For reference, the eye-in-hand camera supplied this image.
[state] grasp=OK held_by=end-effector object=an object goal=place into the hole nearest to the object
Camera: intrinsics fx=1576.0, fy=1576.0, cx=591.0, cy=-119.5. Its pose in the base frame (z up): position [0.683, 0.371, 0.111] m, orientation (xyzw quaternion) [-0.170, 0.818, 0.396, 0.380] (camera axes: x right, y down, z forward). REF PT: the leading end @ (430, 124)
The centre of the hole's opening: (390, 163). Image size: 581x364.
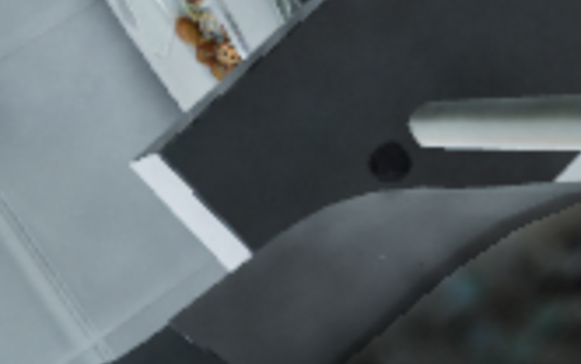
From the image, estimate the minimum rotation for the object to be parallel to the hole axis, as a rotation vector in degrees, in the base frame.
[1, -1, 3]

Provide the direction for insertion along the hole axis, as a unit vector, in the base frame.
[0.56, 0.83, 0.00]

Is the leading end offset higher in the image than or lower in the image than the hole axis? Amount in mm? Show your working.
Leading end at (430, 124), hole at (390, 163)
Gap along the axis ≈ 32.4 mm
Pushed straight in, it lands at (365, 137)
Its miss has a component of 24.9 px toward the top of the picture
Scale that way ≈ 8.07 px/mm
Offset = 24.9 / 8.07 = 3.1 mm
So: Higher, 3.1 mm

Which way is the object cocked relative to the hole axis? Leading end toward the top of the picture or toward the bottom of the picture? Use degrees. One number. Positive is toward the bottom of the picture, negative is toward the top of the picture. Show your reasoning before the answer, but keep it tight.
Leading end at (430, 124)
30 mm back along its center line: (521, 123)
If it were straight, that would be at (515, 106)
The difference has a component of 16.8 px toward the bottom of the picture
At about 11.31 px/mm, that's 16.8 / 11.31 = 1.5 mm
Its back end leans asin(1.5 / 30) = 3° that way, so its leading end points toward the top of the picture
So: -3

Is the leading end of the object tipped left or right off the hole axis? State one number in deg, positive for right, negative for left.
-1

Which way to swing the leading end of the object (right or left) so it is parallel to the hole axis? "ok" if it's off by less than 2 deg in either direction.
ok

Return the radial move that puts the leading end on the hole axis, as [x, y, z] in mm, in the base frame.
[-3.7, 2.5, -0.8]

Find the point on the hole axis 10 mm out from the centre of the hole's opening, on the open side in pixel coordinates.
(409, 160)

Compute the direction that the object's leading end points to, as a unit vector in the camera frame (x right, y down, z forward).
[-0.36, 0.14, 0.92]
